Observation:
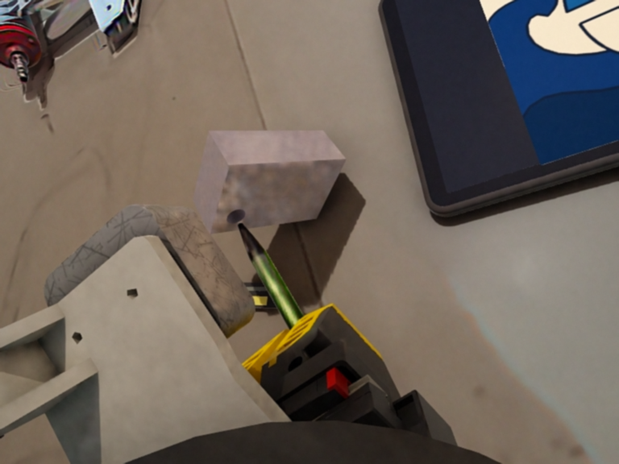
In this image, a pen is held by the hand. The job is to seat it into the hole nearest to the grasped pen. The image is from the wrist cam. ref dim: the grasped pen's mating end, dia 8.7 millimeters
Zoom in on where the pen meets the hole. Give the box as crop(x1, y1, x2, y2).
crop(180, 180, 280, 280)
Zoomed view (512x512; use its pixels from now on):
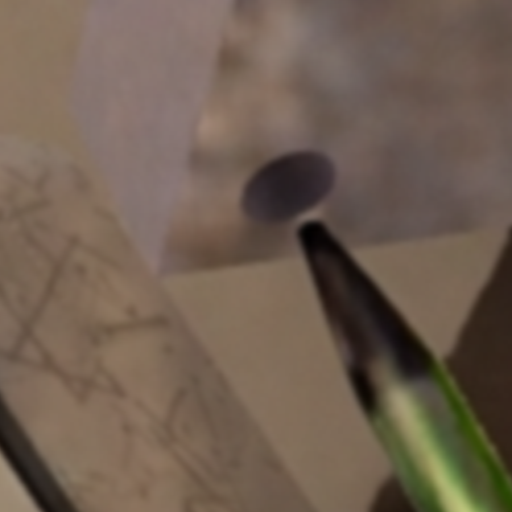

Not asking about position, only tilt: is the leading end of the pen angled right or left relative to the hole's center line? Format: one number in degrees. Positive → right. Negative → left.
-1

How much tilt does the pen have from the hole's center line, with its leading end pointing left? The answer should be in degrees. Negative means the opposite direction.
1

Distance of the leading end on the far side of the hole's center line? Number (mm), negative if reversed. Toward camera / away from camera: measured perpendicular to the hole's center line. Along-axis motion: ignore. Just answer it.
0.2

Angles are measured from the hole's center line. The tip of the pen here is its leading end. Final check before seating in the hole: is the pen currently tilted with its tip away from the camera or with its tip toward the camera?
It is tilted with its tip 12° toward the camera.
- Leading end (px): [304, 220]
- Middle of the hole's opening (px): [288, 187]
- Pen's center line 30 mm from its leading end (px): [441, 454]
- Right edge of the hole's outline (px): [334, 163]
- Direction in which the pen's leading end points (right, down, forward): [-0.51, -0.80, 0.31]
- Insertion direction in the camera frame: [-0.47, -0.72, 0.51]
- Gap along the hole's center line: 4.7 mm
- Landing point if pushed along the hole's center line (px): [287, 189]
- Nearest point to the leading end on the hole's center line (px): [305, 218]
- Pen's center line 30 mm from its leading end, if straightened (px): [423, 435]
